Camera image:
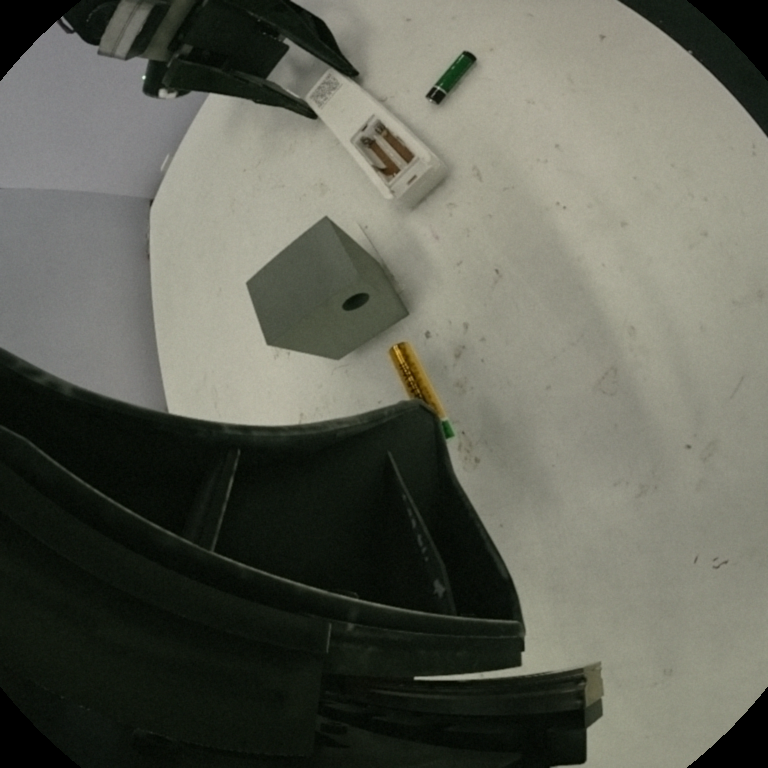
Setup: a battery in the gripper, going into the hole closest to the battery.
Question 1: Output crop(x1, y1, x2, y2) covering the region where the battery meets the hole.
crop(250, 200, 460, 410)
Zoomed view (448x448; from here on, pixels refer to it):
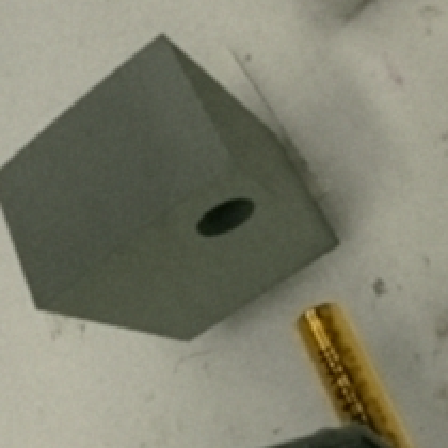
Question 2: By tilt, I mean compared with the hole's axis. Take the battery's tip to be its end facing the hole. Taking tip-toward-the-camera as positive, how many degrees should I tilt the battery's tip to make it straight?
9 degrees
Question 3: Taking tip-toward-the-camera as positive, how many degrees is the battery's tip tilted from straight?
-9 degrees
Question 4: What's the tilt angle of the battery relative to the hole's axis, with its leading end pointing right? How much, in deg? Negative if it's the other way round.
+2
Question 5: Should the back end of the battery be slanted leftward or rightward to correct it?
It should be slanted rightward.
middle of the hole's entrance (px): (225, 217)
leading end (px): (317, 316)
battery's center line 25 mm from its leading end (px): (371, 429)
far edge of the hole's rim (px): (233, 229)
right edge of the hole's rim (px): (254, 202)
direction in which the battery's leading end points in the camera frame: [-0.37, -0.85, 0.38]
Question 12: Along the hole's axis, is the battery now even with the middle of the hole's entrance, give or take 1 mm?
no
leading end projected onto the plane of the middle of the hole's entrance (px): (257, 204)
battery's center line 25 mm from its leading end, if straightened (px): (377, 431)
